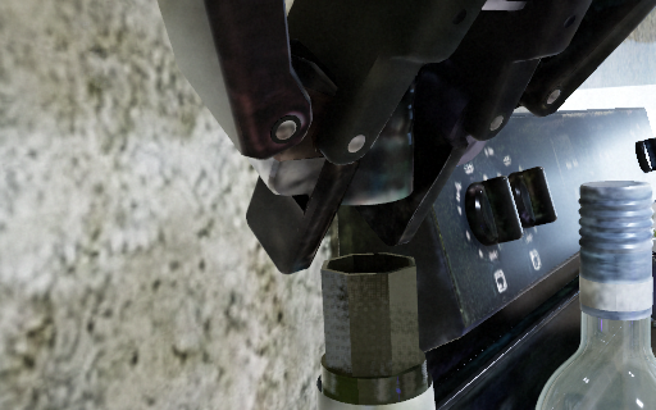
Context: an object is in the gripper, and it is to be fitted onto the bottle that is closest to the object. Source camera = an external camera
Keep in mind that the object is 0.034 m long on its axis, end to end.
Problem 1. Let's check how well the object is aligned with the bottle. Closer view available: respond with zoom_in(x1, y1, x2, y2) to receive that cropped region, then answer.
zoom_in(270, 100, 500, 330)
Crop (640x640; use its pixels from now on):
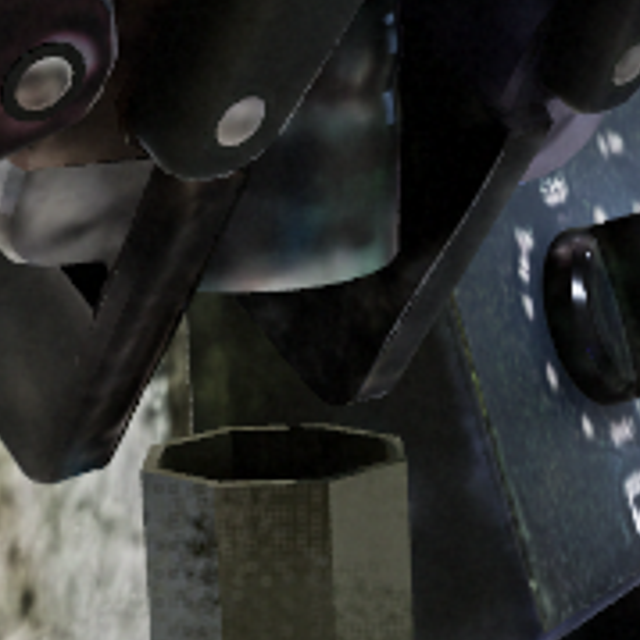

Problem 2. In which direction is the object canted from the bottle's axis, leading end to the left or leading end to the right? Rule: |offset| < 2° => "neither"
Left

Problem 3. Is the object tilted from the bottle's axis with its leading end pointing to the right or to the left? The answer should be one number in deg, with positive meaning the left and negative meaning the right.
3

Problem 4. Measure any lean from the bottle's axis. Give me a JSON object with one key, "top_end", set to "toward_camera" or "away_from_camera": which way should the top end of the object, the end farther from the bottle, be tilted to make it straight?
{"top_end": "away_from_camera"}

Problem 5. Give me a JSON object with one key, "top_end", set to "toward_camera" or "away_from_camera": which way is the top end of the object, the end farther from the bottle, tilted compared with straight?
{"top_end": "toward_camera"}

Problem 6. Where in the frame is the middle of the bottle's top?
(272, 453)

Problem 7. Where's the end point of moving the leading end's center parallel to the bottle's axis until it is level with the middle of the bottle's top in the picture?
(235, 459)

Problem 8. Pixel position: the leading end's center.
(224, 245)

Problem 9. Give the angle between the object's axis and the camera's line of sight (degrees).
75

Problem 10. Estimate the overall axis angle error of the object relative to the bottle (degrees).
9
